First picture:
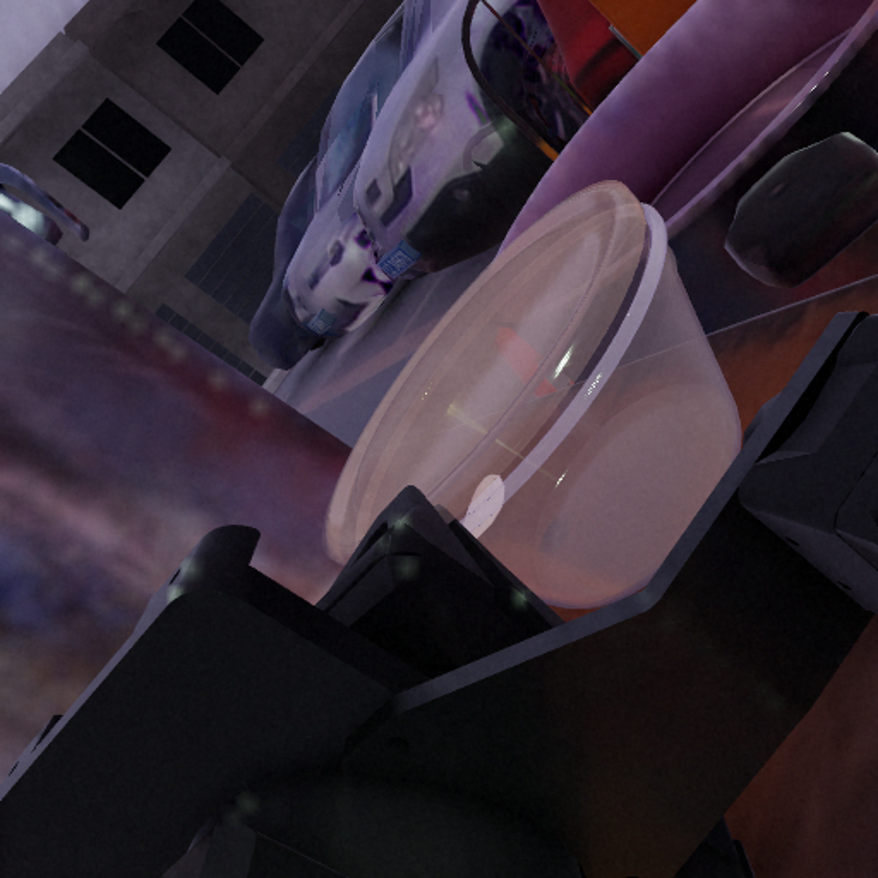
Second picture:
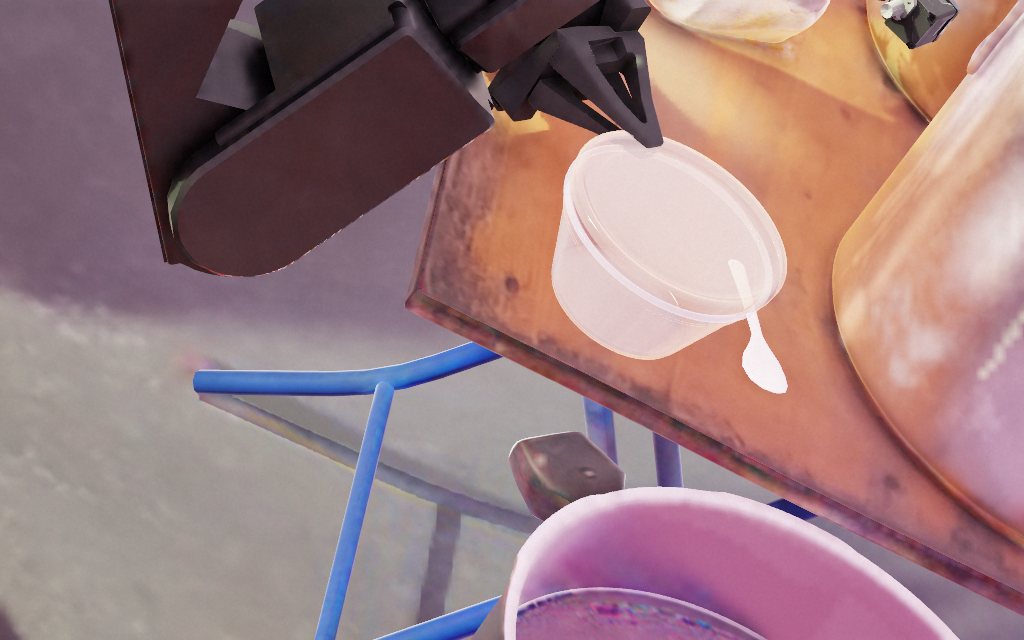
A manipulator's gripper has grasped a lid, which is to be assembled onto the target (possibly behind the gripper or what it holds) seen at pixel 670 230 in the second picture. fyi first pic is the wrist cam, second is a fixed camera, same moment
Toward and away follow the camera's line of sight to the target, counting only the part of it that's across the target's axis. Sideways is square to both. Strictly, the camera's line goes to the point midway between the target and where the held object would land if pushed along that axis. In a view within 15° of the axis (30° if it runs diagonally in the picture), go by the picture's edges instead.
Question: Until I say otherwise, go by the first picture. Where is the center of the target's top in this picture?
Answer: (486, 378)

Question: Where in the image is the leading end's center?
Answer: (474, 378)

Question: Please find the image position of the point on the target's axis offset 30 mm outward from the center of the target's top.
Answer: (413, 320)

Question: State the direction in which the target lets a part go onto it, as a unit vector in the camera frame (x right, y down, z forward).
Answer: [0.77, 0.58, 0.27]

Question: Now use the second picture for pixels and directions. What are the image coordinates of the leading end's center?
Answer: (676, 225)

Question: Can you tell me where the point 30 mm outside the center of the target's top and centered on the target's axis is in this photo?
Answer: (695, 195)

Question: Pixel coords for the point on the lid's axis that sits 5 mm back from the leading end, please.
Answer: (680, 220)

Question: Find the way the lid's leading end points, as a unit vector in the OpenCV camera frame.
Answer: [-0.46, 0.67, 0.59]

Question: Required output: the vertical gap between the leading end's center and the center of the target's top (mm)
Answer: 3 mm

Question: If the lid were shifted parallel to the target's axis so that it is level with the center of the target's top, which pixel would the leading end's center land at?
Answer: (673, 229)

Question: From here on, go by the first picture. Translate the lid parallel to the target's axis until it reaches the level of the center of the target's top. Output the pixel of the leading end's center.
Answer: (481, 384)

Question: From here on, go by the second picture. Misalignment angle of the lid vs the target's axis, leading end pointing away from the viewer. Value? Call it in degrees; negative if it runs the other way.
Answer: 0

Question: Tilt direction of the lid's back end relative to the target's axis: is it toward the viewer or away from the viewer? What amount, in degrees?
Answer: 0 degrees

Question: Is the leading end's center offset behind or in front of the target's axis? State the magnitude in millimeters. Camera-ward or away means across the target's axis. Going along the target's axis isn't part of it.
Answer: Behind, 2 mm

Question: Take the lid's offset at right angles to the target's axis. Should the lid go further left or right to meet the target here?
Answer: left

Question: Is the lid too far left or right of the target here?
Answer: right
